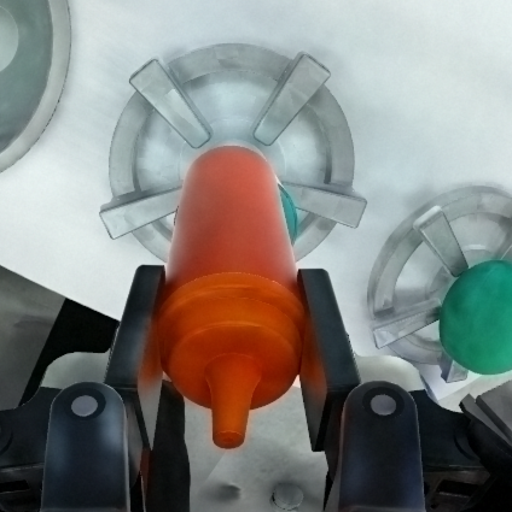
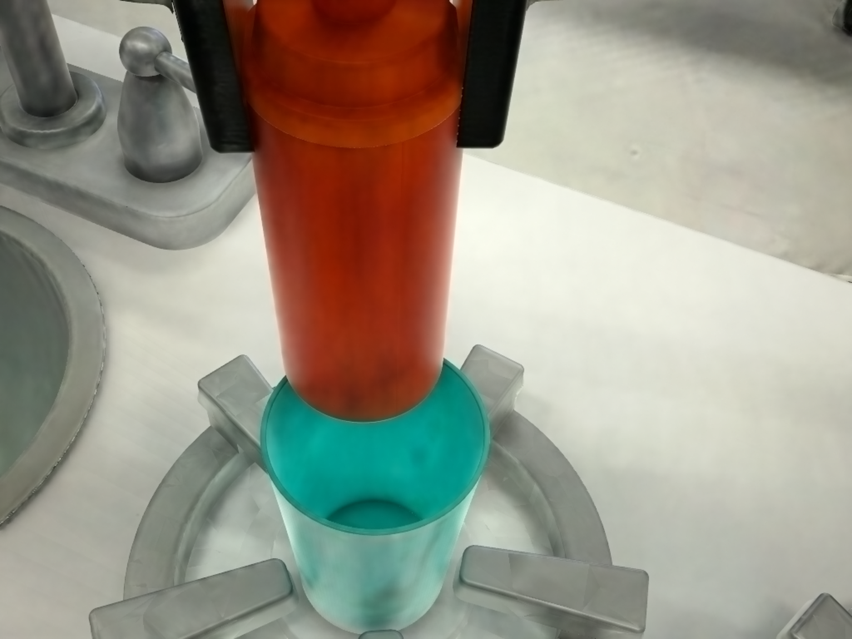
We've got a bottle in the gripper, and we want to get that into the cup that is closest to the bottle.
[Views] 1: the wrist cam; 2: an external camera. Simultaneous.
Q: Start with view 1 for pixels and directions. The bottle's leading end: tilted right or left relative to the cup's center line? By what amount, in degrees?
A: 1° left
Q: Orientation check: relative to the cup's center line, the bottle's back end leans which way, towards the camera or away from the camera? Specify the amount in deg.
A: 1° away
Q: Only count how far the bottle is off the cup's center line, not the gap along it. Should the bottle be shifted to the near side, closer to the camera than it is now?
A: No
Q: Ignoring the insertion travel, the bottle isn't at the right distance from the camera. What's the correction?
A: Move it farther from the camera.
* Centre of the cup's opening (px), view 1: x=236, y=228
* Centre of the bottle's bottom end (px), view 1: x=230, y=189
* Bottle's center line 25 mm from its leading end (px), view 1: x=232, y=216
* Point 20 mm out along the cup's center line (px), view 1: x=237, y=252
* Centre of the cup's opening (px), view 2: x=375, y=428
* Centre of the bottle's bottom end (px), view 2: x=363, y=358
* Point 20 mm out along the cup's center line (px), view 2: x=376, y=373
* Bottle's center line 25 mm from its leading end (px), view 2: x=364, y=284
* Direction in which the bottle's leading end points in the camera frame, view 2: [-0.06, 0.62, 0.78]
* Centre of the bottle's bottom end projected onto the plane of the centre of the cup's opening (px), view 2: x=363, y=364
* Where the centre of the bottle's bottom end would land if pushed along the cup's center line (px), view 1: x=230, y=187
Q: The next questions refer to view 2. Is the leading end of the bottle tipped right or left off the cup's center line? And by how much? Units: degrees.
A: 1° left
